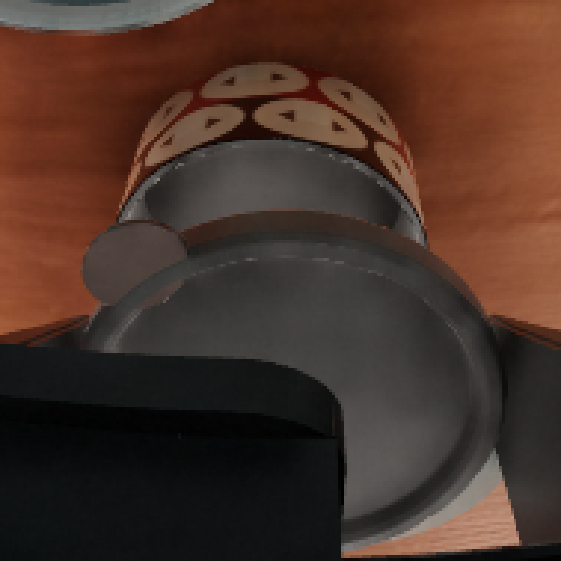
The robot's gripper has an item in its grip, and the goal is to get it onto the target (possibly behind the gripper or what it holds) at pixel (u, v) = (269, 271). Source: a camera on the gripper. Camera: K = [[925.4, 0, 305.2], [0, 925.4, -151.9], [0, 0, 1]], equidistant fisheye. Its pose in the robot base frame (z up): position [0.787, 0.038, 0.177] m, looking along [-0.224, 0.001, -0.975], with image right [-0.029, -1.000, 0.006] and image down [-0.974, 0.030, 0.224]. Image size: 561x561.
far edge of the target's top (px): (267, 380)
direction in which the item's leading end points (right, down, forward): [0.00, -0.06, 1.00]
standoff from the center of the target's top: 37 mm
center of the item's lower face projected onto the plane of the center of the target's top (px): (291, 252)

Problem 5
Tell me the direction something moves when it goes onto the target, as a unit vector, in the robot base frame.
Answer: [0.00, 0.00, -1.00]

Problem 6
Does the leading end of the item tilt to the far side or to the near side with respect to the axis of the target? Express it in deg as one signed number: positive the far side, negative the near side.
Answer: 9

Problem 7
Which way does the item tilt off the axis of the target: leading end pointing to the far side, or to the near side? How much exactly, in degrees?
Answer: 9° to the far side

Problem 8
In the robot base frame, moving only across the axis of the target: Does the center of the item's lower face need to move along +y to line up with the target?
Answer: yes

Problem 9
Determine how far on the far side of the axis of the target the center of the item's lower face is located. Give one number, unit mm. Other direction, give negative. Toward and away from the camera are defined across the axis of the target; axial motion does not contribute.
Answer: -5

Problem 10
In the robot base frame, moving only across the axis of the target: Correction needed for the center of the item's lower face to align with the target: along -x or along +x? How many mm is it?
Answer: 5 mm -x

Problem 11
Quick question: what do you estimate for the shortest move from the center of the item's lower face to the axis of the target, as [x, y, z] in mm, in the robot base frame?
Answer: [-4.7, 4.5, 0.0]

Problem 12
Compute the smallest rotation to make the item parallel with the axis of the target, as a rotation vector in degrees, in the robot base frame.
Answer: [0, -9, 0]
